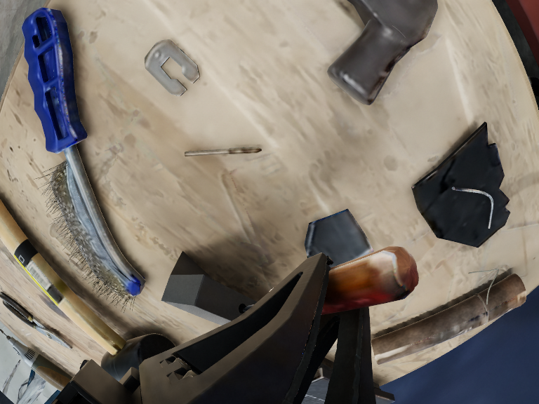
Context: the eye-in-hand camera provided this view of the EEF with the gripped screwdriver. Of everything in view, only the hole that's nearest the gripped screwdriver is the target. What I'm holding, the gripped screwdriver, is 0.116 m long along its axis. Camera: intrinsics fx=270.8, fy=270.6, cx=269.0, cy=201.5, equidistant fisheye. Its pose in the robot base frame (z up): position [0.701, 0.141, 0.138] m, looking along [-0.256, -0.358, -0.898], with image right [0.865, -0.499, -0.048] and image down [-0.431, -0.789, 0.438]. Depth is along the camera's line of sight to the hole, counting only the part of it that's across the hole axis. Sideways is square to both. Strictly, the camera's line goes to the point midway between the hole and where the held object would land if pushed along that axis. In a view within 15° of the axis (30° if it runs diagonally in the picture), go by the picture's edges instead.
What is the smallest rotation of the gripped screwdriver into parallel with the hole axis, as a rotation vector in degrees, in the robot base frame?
[9, 6, -19]

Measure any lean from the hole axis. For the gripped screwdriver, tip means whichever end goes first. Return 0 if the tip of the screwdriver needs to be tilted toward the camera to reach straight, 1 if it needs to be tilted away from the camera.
0

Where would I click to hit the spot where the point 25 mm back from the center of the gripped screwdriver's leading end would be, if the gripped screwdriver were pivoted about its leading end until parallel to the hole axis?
(274, 312)

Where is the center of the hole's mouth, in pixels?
(242, 308)

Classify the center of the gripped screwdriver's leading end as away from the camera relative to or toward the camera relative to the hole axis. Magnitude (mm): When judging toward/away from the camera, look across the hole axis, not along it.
3.6 mm toward

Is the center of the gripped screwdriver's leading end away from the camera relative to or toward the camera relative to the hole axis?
toward

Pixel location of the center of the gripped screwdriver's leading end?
(243, 309)

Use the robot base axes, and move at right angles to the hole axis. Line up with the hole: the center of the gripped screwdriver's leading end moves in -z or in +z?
-z

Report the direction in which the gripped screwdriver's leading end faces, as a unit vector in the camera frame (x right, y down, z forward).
[-0.50, 0.41, 0.76]

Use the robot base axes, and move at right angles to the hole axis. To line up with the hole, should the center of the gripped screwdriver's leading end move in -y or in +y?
-y

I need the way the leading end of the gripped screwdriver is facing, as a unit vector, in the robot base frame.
[-0.80, -0.35, -0.48]

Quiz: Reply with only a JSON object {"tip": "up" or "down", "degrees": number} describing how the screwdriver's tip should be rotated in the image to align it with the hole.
{"tip": "up", "degrees": 6}

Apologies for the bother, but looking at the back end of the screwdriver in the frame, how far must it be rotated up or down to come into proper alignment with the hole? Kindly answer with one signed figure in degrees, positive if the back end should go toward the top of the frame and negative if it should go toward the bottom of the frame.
-6°

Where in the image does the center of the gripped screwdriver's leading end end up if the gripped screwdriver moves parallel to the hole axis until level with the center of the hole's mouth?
(238, 309)

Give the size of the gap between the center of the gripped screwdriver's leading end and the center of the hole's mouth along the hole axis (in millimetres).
4.8

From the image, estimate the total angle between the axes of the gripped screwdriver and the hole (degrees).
21
